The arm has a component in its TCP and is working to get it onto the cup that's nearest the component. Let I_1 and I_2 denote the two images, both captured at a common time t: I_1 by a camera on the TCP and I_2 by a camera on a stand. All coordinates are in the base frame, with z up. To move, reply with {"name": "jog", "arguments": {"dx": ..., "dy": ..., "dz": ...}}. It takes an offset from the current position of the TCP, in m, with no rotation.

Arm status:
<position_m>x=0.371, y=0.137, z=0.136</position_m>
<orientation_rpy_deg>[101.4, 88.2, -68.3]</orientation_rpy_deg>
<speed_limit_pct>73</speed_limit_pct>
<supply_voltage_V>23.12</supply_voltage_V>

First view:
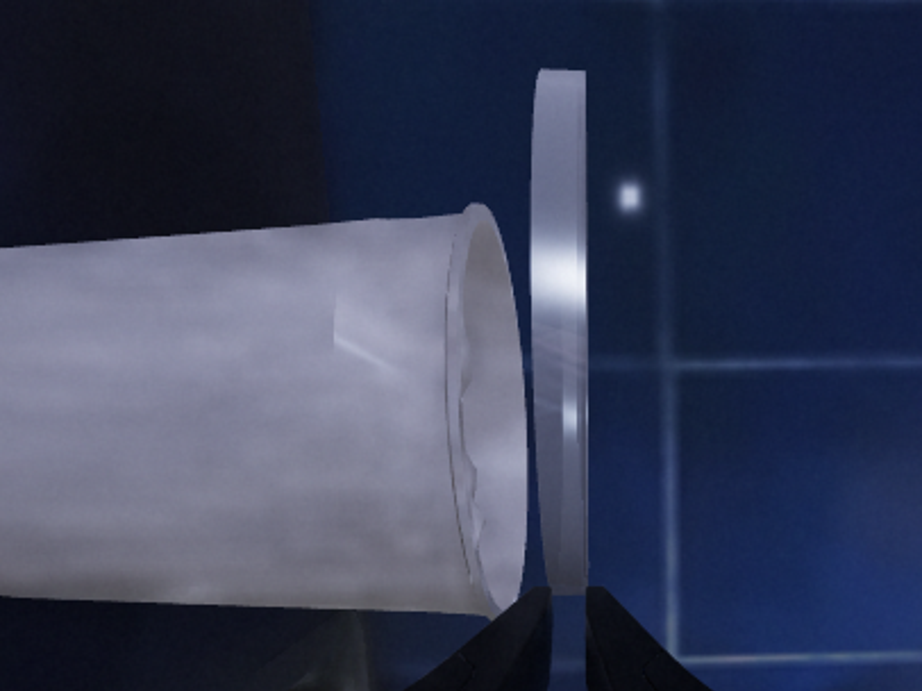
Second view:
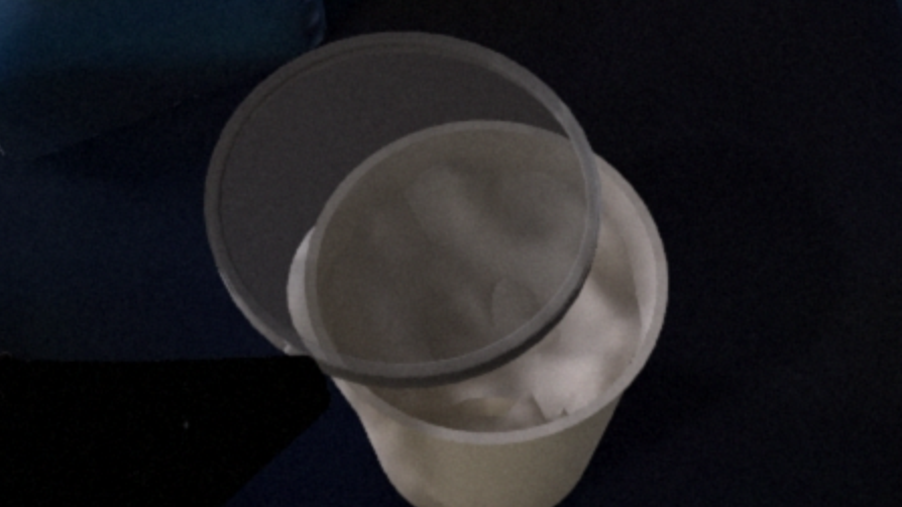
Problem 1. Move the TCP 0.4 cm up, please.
{"name": "jog", "arguments": {"dx": 0.000, "dy": 0.000, "dz": 0.004}}
